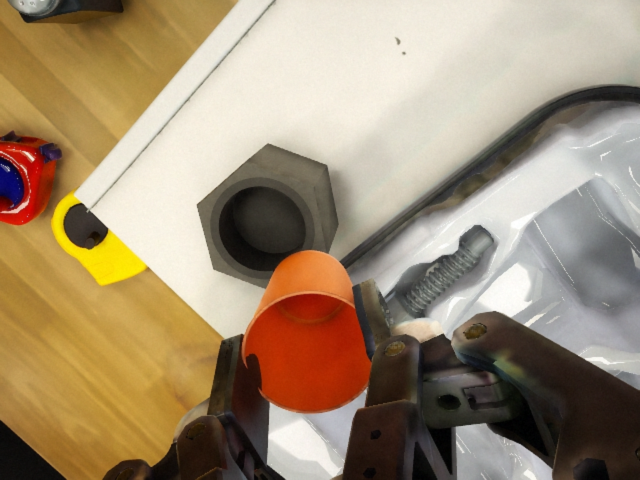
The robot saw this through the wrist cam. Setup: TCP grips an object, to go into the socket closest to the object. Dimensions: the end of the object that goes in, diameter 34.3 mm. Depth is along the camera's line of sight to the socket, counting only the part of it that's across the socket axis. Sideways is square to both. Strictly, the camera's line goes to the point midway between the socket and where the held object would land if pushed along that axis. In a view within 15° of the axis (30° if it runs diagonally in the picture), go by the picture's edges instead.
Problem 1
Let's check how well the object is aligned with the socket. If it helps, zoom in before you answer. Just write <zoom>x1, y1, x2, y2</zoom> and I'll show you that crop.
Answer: <zoom>160, 90, 500, 430</zoom>
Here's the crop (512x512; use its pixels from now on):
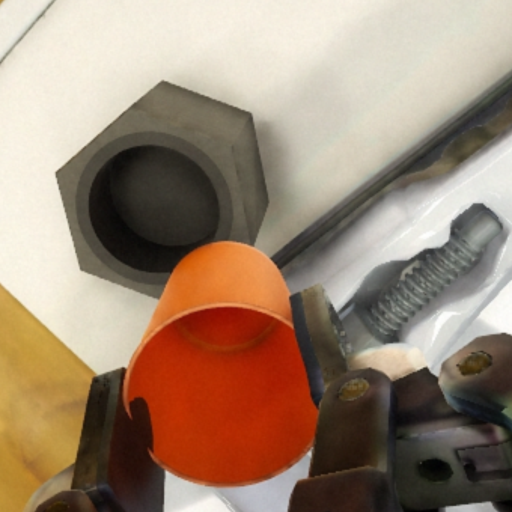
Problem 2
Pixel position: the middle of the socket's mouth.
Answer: [153, 210]
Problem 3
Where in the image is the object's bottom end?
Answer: [226, 296]
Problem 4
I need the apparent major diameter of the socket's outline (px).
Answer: 134 px
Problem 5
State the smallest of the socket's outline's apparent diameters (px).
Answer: 124 px
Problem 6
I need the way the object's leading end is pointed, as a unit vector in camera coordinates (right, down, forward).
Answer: [-0.01, -0.32, 0.95]
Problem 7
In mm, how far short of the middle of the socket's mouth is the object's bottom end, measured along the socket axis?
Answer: 23.7 mm
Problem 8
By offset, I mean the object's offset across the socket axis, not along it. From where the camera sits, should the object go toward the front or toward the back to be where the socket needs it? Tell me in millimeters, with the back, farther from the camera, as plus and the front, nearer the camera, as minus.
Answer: -1.4 mm
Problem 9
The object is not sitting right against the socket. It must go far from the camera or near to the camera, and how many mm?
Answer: Near to the camera, by 1.4 mm.
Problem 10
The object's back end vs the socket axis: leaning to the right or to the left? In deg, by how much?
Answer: Right, 7°
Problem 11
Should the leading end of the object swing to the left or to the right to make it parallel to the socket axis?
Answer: Right
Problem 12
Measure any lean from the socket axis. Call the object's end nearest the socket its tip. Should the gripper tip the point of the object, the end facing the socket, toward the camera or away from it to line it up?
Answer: Toward the camera
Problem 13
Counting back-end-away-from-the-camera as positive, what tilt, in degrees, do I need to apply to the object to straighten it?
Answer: 5 degrees
